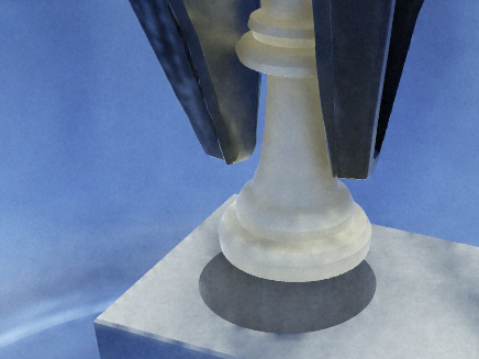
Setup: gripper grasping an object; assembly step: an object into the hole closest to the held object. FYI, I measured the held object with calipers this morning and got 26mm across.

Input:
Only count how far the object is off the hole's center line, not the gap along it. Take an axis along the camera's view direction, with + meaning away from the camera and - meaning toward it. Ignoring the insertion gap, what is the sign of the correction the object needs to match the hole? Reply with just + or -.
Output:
-
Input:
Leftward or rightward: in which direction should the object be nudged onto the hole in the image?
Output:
Leftward
